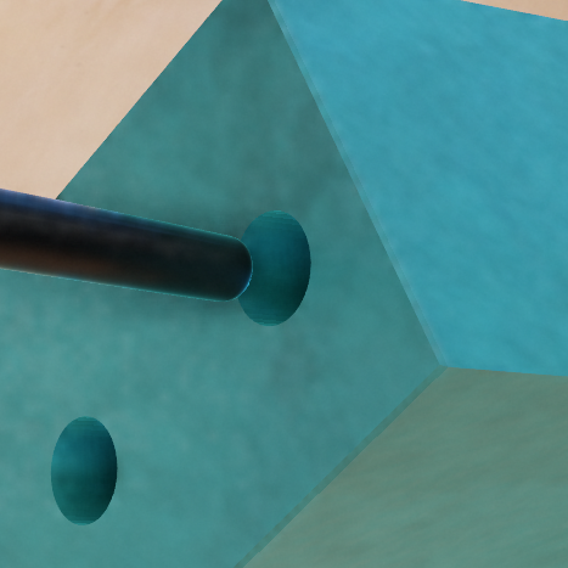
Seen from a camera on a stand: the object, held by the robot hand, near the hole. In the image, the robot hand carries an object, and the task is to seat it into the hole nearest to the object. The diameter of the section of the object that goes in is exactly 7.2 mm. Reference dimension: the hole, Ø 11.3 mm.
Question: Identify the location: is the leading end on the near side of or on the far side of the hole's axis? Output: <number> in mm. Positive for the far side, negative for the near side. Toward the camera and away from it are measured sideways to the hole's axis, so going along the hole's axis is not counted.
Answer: 3

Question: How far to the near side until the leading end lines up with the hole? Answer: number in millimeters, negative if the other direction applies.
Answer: 3

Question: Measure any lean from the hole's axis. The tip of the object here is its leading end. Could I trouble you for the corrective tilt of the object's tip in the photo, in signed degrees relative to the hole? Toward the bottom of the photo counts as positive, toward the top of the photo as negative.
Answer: -3°

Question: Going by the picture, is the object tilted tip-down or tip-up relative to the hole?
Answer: tip-down

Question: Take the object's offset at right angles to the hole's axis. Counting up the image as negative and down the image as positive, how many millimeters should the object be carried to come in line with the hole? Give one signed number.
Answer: -1 mm

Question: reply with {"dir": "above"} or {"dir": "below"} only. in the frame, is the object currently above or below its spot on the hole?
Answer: {"dir": "below"}

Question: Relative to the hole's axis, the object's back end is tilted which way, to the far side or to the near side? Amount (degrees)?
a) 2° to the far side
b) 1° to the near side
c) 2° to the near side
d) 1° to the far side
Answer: c

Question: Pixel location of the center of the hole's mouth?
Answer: [271, 268]

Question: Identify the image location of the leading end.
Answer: [237, 271]

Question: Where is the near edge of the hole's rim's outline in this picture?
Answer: [310, 272]

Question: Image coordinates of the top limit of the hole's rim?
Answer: [277, 210]

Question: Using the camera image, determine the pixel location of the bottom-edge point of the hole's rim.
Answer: [265, 326]

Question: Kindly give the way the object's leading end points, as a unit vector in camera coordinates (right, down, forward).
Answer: [0.74, 0.15, 0.65]

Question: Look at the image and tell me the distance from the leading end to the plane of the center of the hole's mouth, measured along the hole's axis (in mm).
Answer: 2 mm

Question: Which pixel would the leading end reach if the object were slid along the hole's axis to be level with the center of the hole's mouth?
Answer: [252, 272]

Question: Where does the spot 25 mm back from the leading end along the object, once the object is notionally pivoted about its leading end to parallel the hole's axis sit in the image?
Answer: [32, 250]
